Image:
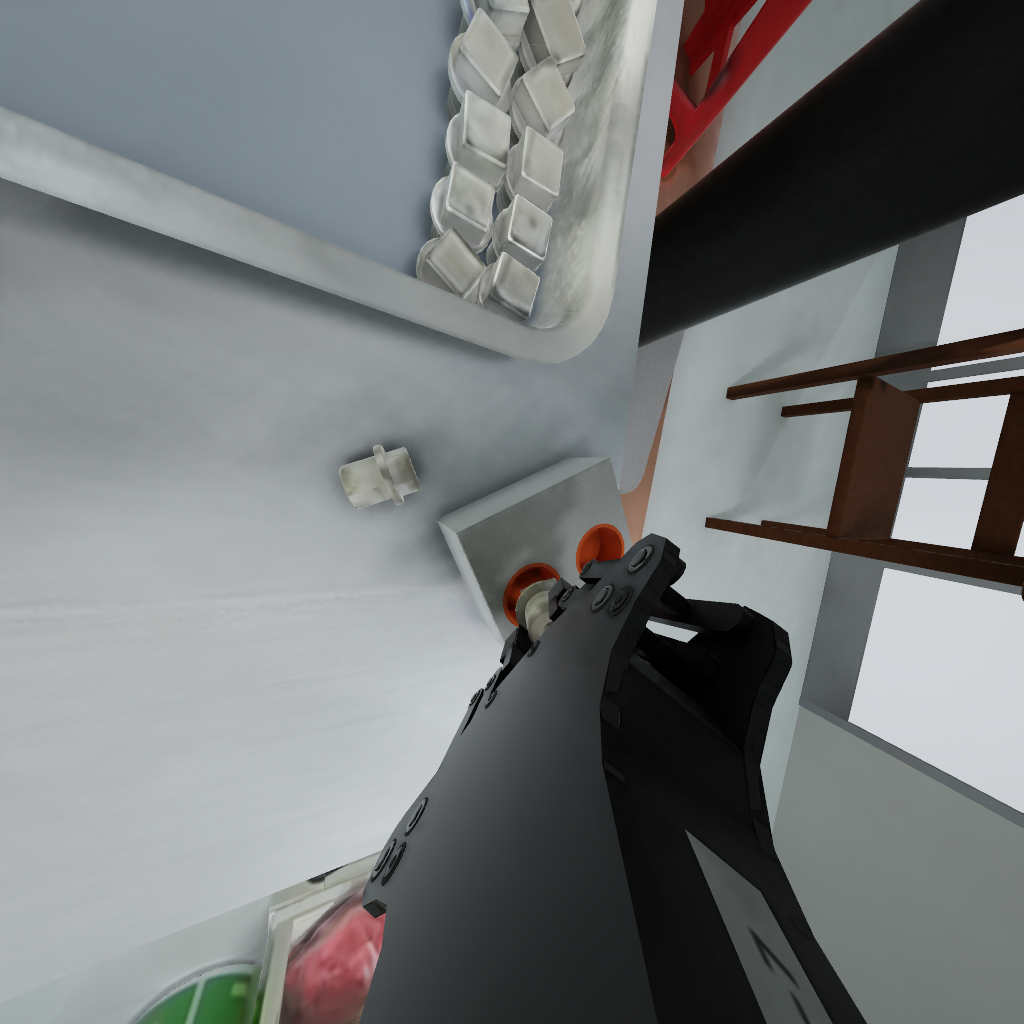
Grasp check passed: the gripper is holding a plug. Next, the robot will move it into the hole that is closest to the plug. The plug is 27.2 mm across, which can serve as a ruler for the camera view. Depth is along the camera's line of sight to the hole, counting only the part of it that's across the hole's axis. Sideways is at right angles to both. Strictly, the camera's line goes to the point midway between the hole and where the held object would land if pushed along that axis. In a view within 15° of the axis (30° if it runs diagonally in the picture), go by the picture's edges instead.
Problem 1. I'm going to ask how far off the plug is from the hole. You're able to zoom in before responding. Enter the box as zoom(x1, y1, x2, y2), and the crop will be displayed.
zoom(480, 560, 600, 680)
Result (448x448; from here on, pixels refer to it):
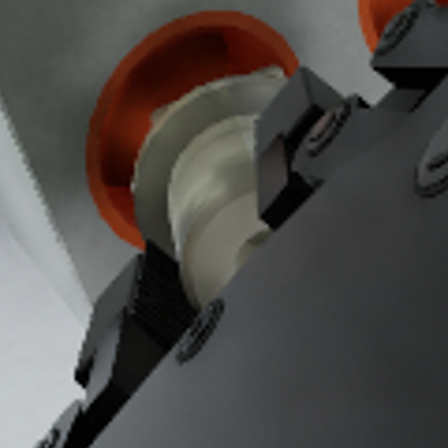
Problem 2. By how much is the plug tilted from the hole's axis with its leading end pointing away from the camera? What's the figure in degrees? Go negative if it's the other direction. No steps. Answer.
17.4
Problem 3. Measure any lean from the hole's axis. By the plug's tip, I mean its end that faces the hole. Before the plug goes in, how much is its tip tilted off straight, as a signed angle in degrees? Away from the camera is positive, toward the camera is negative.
+17.4°
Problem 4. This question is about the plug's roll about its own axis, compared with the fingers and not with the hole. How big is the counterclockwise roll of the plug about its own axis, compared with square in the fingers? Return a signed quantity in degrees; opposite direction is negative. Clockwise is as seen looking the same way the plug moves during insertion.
-30.1
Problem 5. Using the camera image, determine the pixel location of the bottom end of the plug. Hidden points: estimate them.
[236, 146]
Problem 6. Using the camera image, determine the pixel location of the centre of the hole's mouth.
[202, 134]
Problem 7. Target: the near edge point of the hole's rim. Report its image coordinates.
[125, 77]
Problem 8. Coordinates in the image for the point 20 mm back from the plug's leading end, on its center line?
[263, 225]
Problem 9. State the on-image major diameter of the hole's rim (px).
230 px
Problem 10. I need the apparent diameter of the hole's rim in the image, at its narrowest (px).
183 px
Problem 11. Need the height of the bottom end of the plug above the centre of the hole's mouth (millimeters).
6.0 mm
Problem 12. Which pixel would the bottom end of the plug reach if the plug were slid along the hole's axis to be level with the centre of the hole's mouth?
[212, 128]
